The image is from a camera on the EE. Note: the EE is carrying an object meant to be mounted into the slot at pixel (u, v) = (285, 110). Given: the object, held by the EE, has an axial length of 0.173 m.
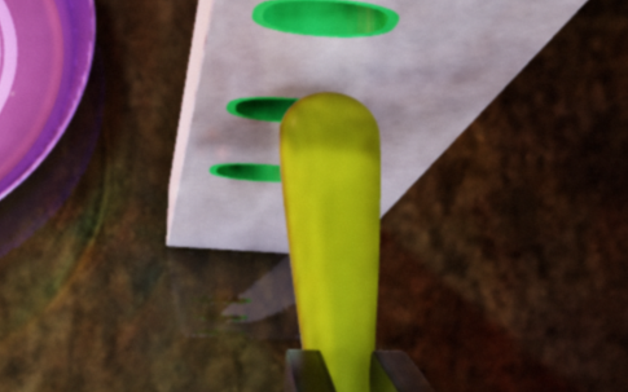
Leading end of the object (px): [327, 92]
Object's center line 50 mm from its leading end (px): [335, 309]
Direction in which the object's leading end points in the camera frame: [-0.01, -0.99, 0.14]
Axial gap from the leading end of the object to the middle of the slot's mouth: 4 mm
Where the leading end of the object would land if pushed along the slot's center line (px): [327, 77]
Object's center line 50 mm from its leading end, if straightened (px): [328, 304]
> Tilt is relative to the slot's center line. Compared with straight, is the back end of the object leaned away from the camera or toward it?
Away from the camera
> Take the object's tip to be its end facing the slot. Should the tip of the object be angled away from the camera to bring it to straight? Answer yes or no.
yes
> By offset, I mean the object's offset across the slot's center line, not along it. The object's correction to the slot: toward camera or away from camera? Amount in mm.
Away from camera, 16 mm.
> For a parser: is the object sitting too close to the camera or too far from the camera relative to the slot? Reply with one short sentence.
It is too close to the camera.
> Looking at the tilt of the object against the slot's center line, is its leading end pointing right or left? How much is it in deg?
Left, 1.9°
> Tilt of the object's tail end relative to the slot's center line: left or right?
Right
